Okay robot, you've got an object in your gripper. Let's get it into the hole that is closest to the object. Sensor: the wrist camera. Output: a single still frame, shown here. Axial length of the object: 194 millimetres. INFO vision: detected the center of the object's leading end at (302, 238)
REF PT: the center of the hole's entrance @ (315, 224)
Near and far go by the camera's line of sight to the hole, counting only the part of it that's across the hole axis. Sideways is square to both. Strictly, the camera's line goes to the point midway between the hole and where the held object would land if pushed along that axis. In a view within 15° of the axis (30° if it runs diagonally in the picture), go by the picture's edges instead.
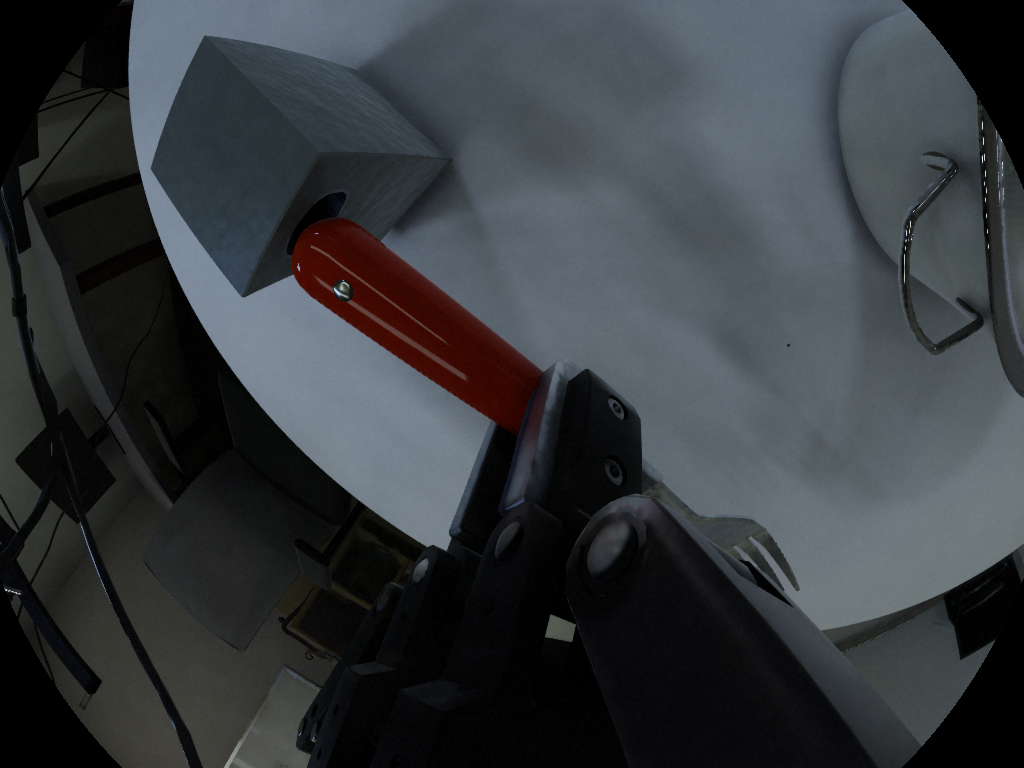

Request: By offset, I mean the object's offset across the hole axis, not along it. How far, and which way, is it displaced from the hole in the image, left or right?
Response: 4.2 mm left

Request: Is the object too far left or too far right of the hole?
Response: left

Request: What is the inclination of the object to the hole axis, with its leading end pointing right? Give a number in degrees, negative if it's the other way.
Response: -11

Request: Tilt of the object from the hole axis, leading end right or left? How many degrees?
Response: 11 degrees left

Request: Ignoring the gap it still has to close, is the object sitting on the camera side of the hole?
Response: Yes

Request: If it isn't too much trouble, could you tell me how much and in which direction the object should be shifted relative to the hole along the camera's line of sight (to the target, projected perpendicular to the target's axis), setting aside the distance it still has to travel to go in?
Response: 6.4 mm away from the camera

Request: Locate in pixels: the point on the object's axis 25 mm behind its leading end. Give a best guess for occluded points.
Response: (390, 302)

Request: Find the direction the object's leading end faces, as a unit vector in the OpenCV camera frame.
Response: [-0.78, -0.57, -0.26]

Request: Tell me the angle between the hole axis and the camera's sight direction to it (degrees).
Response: 67

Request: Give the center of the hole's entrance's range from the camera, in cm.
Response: 9.4 cm

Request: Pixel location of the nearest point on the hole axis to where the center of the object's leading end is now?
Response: (323, 232)

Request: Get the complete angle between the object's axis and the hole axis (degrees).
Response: 11
